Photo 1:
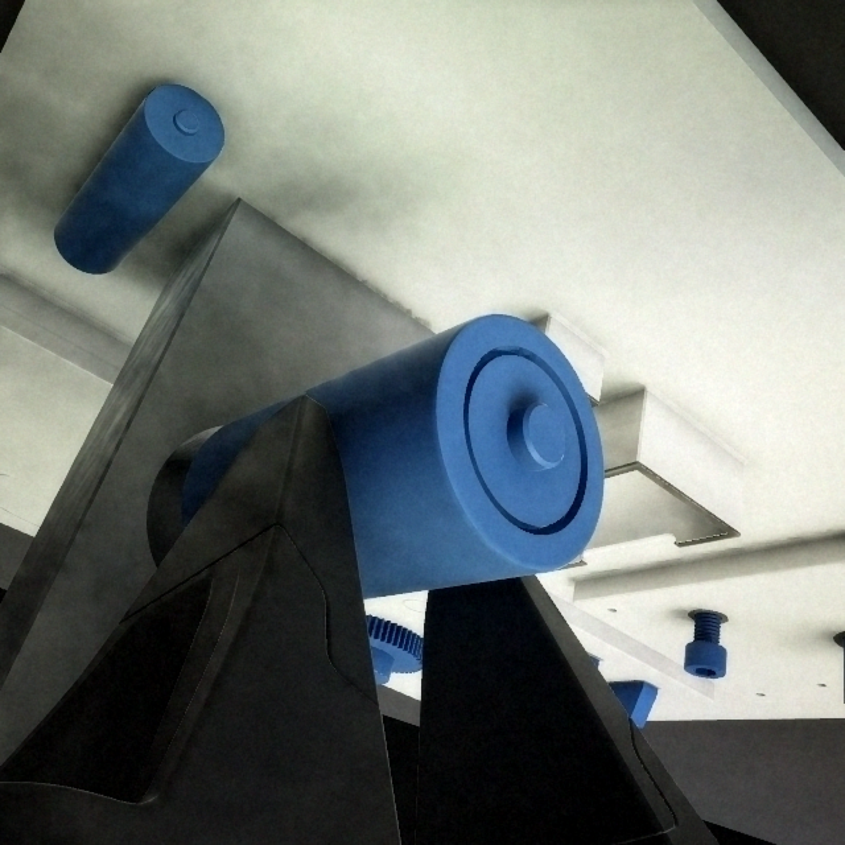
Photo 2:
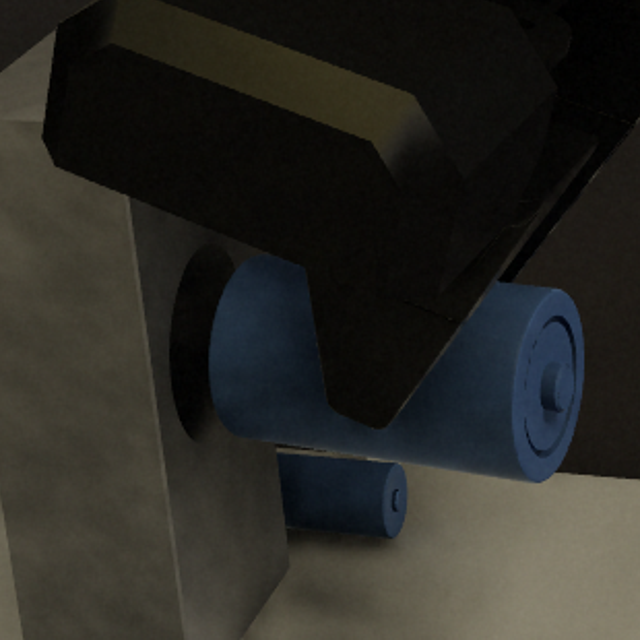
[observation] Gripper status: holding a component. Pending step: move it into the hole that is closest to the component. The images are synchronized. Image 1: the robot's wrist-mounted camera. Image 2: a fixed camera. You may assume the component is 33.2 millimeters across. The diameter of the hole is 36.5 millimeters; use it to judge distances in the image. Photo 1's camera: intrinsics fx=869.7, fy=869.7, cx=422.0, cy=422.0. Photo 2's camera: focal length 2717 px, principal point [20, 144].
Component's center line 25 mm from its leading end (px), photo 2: [373, 362]
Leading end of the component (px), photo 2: [248, 345]
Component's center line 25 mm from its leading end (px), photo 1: [360, 486]
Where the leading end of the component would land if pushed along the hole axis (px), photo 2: [209, 343]
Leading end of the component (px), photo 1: [266, 513]
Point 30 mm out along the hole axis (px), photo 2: [364, 352]
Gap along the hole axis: 7.6 mm

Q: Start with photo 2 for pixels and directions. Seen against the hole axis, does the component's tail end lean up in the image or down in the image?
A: Down

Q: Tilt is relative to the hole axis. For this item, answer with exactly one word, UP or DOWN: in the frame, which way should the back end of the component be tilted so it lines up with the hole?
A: UP

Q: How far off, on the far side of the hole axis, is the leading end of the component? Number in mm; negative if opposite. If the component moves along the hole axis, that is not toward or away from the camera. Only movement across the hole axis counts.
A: +0.5
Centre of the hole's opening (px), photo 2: [208, 343]

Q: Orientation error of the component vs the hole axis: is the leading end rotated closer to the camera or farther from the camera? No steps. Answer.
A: Farther

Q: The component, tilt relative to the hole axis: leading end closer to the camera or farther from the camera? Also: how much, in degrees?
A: 6° farther

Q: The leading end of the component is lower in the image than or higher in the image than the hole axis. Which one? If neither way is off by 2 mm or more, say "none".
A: none
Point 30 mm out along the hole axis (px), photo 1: [336, 486]
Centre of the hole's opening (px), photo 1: [248, 523]
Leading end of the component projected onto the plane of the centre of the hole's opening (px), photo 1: [246, 522]
